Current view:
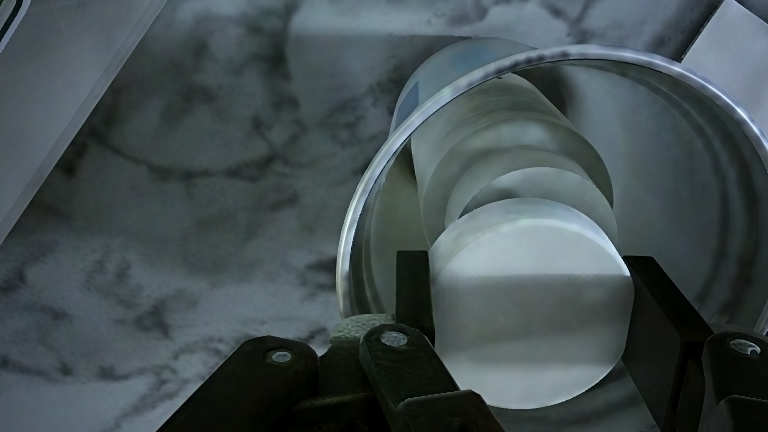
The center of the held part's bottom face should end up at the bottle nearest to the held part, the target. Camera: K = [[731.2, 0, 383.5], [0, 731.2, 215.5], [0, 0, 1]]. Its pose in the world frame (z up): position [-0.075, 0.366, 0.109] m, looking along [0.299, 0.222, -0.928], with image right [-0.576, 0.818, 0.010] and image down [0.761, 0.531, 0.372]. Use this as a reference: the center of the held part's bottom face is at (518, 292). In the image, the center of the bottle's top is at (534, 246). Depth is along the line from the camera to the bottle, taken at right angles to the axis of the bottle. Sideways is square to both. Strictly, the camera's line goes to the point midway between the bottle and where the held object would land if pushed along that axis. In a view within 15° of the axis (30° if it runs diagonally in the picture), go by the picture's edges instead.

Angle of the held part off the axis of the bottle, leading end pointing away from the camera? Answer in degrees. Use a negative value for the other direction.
0.5

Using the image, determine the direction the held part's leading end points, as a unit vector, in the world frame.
[0.00, 0.01, -1.00]

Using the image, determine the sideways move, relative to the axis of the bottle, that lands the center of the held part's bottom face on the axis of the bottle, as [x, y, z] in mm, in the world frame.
[-8.0, 1.5, 0.0]

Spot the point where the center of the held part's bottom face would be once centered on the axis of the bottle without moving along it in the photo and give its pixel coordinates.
(545, 270)

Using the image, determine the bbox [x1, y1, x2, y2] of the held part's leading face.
[416, 197, 620, 378]

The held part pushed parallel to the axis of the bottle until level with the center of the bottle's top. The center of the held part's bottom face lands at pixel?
(508, 267)

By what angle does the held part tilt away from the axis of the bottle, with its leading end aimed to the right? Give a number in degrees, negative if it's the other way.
0.1

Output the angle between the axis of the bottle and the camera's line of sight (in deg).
27.0 degrees

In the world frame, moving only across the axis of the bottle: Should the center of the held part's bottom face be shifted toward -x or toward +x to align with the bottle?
-x

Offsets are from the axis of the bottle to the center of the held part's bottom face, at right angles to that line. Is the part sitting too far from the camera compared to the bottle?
Yes

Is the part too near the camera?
No

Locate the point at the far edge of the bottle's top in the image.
(562, 313)

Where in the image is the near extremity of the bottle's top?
(503, 174)

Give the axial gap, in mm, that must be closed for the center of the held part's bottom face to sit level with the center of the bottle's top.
13.1 mm

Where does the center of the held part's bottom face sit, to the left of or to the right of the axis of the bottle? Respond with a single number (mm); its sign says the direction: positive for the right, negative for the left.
-7.7

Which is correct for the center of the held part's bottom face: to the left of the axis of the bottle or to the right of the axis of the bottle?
left
